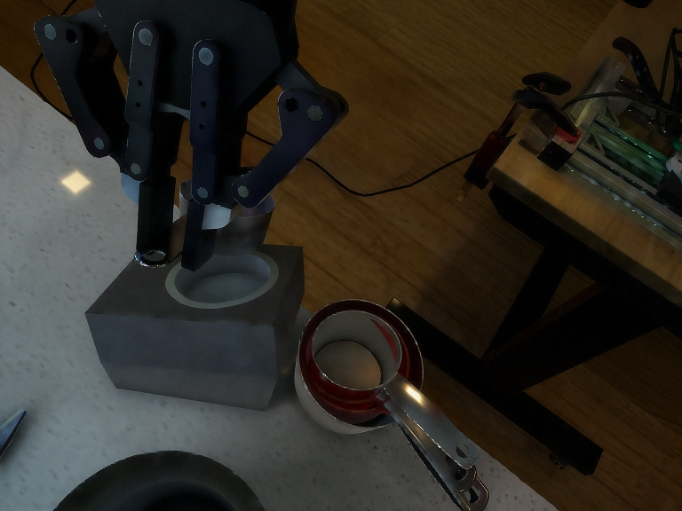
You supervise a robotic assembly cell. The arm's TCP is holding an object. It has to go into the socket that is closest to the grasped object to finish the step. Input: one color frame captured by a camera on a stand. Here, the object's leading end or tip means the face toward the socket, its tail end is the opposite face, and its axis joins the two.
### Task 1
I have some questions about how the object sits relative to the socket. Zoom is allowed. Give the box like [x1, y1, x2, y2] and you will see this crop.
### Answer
[140, 160, 310, 330]
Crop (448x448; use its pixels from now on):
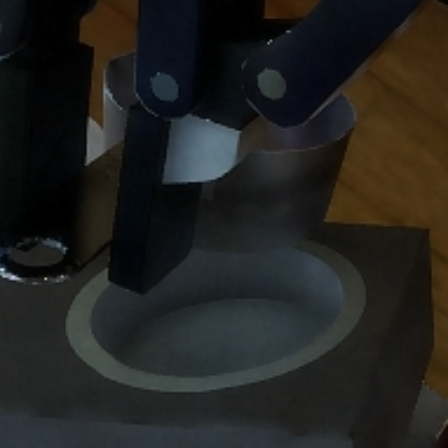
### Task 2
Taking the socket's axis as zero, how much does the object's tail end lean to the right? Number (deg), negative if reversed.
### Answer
14
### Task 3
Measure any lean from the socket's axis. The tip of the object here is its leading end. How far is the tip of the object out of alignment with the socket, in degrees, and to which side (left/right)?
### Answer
14 degrees, left
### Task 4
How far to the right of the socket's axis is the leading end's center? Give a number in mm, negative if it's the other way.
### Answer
3
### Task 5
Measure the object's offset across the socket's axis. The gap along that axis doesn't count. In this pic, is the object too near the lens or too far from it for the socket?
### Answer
Too far
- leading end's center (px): [217, 199]
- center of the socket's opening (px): [218, 304]
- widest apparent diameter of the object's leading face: 223 px
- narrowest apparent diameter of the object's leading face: 104 px
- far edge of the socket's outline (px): [210, 243]
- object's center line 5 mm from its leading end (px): [220, 180]
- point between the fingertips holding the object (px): [93, 247]
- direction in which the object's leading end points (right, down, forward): [-0.24, 0.85, 0.47]
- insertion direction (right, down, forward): [0.00, 0.86, 0.51]
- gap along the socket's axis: 13 mm
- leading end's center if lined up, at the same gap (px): [211, 255]
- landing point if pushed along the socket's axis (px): [223, 245]
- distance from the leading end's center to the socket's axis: 26 mm
